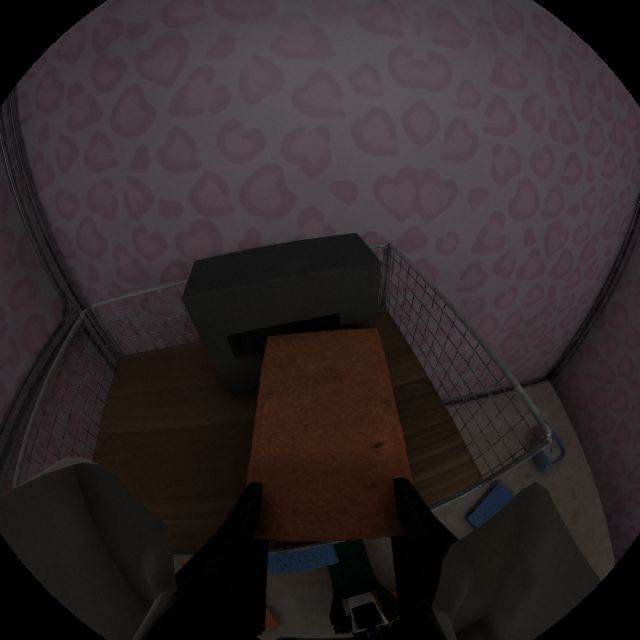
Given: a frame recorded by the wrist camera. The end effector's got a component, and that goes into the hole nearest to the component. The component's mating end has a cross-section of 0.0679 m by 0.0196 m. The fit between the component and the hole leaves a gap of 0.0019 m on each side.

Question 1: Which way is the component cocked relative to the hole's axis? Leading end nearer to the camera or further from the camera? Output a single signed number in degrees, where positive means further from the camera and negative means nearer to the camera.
2
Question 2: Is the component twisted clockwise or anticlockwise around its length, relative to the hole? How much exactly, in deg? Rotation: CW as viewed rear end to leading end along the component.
anticlockwise, 1°
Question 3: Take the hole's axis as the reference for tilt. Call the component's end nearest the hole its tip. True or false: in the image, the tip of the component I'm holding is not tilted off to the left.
True
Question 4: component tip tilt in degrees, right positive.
11
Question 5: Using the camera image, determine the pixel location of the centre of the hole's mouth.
(285, 337)
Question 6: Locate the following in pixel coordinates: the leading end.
(322, 340)
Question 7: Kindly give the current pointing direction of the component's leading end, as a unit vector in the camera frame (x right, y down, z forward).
[-0.02, -0.65, 0.76]
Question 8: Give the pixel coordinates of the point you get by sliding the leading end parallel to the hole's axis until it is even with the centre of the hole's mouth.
(320, 332)
